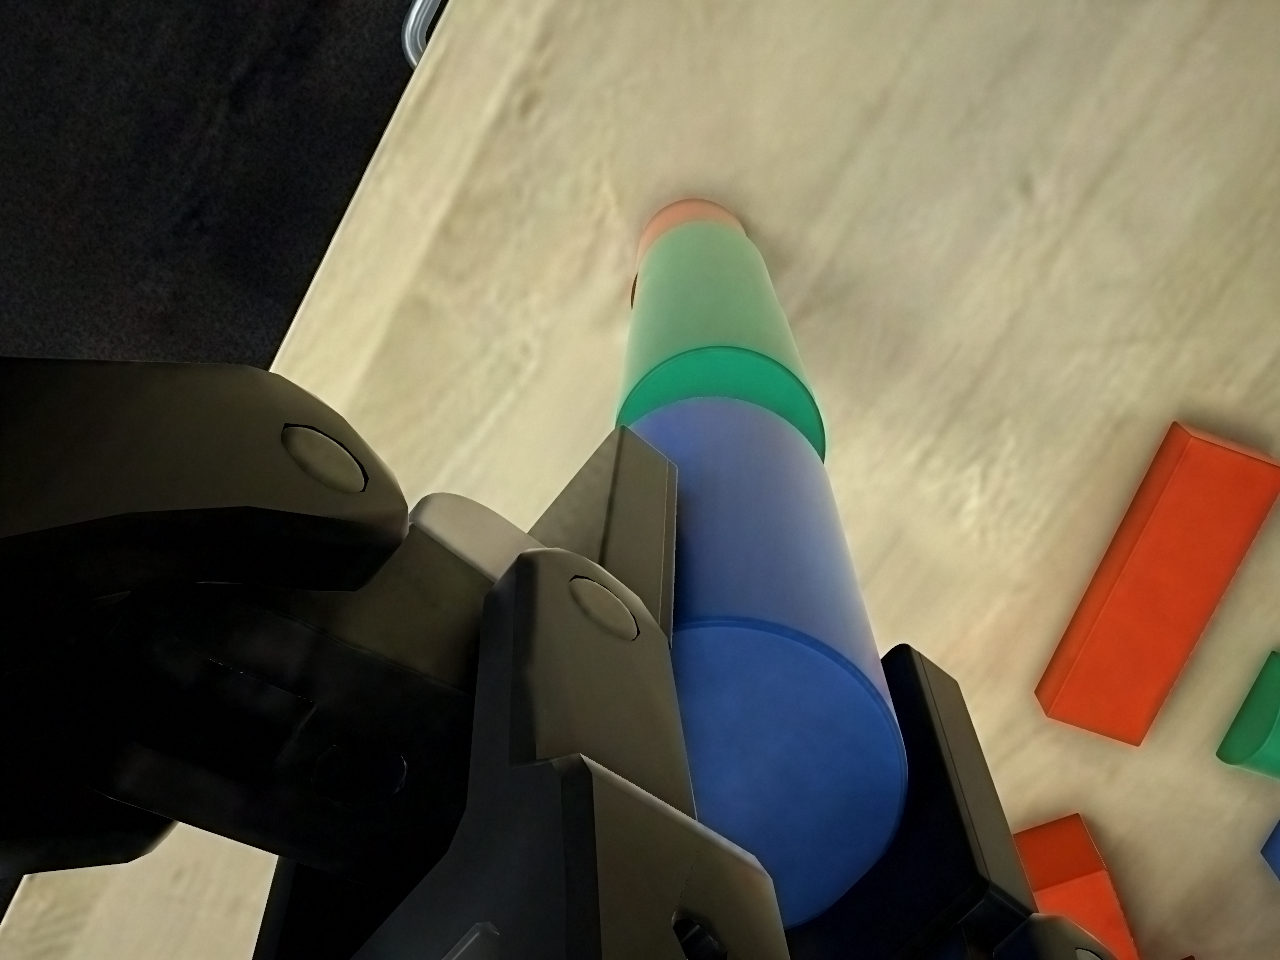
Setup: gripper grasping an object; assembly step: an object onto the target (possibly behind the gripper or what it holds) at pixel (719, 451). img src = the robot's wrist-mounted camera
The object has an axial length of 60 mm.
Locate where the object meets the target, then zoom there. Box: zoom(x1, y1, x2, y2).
zoom(300, 190, 1040, 930)
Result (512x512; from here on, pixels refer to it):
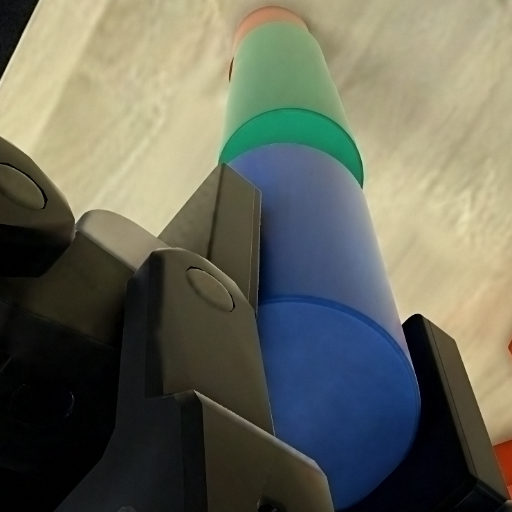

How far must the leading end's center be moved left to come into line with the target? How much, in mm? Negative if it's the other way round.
-1.7

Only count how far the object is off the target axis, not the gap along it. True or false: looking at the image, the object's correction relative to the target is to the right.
True

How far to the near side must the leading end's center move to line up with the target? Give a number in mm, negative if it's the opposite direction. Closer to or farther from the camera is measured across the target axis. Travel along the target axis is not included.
-0.5

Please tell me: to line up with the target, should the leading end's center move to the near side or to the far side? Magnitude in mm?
Far side, 0.5 mm
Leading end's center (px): (284, 223)
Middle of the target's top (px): (290, 180)
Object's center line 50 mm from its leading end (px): (289, 370)
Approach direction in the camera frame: [0.03, -0.34, 0.94]
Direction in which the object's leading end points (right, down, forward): [0.04, -0.34, 0.94]
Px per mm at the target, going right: 5.0
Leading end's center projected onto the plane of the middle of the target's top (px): (281, 179)
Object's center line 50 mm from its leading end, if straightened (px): (293, 371)
